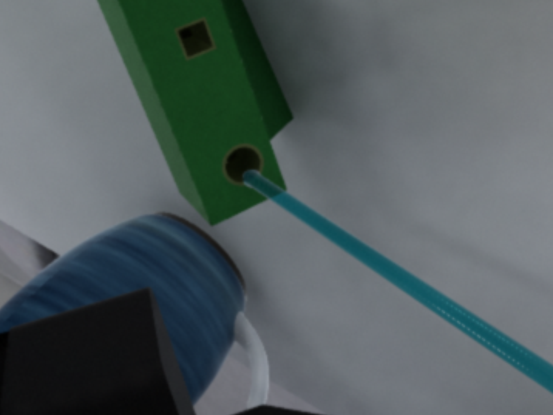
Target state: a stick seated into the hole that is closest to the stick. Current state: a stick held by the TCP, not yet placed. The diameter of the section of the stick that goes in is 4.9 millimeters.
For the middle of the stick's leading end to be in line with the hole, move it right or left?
left
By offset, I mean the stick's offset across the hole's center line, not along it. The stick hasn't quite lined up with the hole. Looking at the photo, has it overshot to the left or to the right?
It has overshot to the right.
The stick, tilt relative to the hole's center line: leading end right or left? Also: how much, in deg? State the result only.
left, 3°
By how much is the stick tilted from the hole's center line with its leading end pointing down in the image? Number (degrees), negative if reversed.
1
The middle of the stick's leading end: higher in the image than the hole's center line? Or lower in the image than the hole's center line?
lower
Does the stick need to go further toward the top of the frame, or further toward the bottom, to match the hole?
Further toward the top
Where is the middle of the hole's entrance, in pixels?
(243, 164)
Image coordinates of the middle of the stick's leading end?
(248, 175)
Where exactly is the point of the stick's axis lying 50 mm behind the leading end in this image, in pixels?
(338, 236)
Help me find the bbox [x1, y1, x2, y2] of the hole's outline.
[225, 147, 260, 182]
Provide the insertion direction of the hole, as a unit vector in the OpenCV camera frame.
[-0.49, -0.36, 0.80]
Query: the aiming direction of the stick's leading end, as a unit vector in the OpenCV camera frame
[-0.54, -0.33, 0.77]
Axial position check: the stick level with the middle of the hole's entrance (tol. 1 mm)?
yes
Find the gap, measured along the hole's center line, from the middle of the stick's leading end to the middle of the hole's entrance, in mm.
1 mm
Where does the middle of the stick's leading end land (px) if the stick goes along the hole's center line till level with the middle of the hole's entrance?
(247, 175)
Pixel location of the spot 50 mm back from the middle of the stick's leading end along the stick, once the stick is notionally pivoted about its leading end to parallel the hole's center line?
(327, 241)
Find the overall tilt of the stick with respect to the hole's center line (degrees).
3°
